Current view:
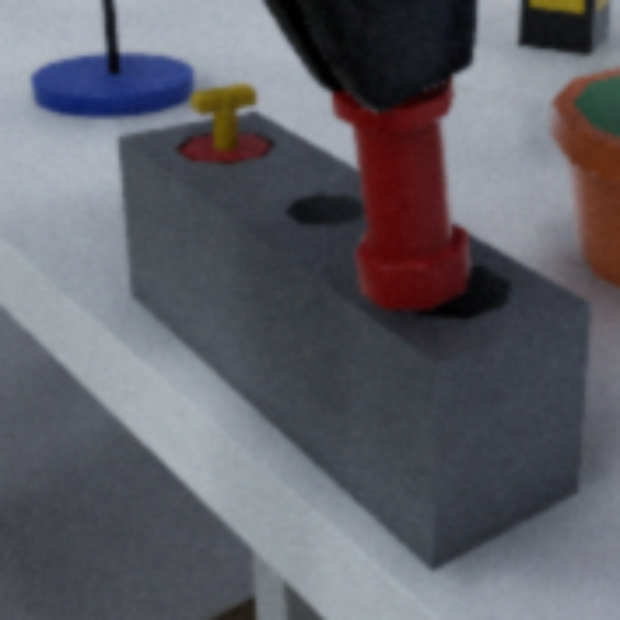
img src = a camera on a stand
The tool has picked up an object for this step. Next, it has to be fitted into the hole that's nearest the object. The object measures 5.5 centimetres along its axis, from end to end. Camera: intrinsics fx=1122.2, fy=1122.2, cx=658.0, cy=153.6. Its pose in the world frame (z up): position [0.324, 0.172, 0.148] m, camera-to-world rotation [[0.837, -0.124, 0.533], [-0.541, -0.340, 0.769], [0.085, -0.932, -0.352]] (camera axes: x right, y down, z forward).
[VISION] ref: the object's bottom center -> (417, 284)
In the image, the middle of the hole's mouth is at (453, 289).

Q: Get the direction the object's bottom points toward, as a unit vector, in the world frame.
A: [0.13, 0.04, -0.99]

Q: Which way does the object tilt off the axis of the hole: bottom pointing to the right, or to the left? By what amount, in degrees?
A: right, 6°

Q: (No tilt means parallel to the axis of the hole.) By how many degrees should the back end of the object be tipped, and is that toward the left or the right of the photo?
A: 6°, toward the right.

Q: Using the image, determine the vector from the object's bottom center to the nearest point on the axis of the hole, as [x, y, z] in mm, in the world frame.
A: [7.7, 1.3, 0.0]

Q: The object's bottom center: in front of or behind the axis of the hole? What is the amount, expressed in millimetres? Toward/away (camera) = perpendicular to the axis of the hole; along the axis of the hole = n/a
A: in front, 4.1 mm

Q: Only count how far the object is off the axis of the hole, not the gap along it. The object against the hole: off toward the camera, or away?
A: toward the camera

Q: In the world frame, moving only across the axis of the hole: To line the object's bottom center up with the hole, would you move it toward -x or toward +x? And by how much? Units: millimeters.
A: +x, 7.7 mm

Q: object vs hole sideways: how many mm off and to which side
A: 6.6 mm, left

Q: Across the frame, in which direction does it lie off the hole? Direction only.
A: left

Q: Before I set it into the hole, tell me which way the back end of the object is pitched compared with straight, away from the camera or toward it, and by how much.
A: Toward the camera by 5°

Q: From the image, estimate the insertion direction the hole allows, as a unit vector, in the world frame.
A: [0.00, 0.00, -1.00]
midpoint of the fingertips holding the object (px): (400, 68)
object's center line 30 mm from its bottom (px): (399, 139)
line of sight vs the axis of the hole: 62°
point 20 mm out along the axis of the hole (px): (455, 193)
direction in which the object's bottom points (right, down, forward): [0.01, 0.89, 0.45]
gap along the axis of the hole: 3.4 mm
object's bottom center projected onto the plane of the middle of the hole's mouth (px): (417, 300)
